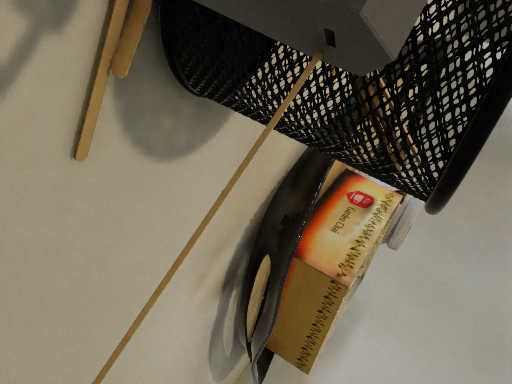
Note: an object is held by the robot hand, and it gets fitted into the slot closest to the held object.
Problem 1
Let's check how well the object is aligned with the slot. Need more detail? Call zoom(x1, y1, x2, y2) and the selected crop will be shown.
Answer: zoom(180, 0, 400, 220)
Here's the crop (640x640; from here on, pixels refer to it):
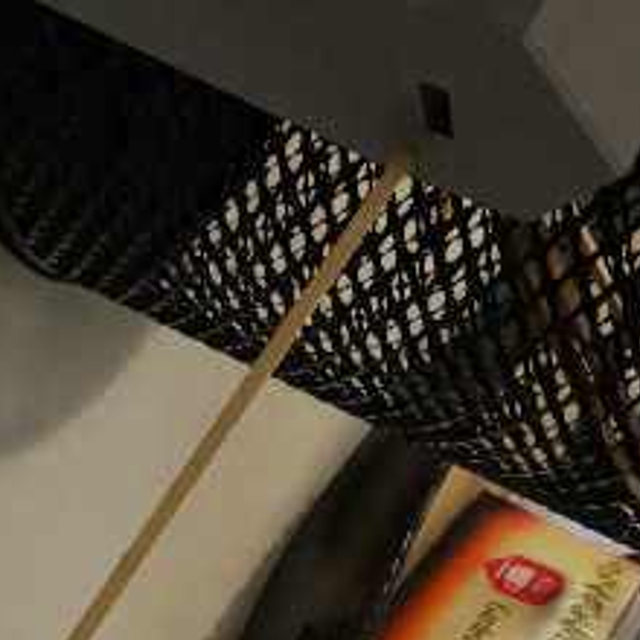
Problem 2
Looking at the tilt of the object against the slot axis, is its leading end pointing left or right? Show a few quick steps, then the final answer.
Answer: Leading end at (416, 142)
30 mm back along its center line: (162, 516)
If it were straight, that would be at (194, 536)
The difference has a component of 37.6 px left
At about 15.48 px/mm, that's 37.6 / 15.48 = 2.4 mm
Its tail end leans asin(2.4 / 30) = 5° that way, so its leading end points right
Answer: right
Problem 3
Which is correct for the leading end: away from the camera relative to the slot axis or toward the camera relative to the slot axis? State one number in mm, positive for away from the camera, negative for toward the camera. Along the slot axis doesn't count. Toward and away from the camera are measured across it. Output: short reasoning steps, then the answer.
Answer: Leading end at (416, 142), slot at (436, 110)
Gap along the axis ≈ 0.1 mm
Pushed straight in, it lands at (417, 140)
Its miss has a component of 35.0 px away from the camera
Scale that way ≈ 6.88 px/mm
Offset = 35.0 / 6.88 = 5.1 mm
Answer: 5.1
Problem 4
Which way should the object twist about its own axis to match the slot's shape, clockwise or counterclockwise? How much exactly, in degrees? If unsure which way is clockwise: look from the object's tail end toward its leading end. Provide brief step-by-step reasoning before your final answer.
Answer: Across its leading end, its midline runs from (408, 136) to (423, 147)
Matched to the slot, that would run from (408, 138) to (424, 145)
So it's rolled about 21° clockwise
Answer: counterclockwise, 21°
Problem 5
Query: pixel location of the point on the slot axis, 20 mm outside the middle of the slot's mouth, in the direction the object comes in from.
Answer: (280, 387)
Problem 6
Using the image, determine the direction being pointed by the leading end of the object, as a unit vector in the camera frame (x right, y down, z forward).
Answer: [0.56, -0.83, 0.06]
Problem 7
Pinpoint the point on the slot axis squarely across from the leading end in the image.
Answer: (435, 112)
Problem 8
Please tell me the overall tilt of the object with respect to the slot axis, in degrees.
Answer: 5°
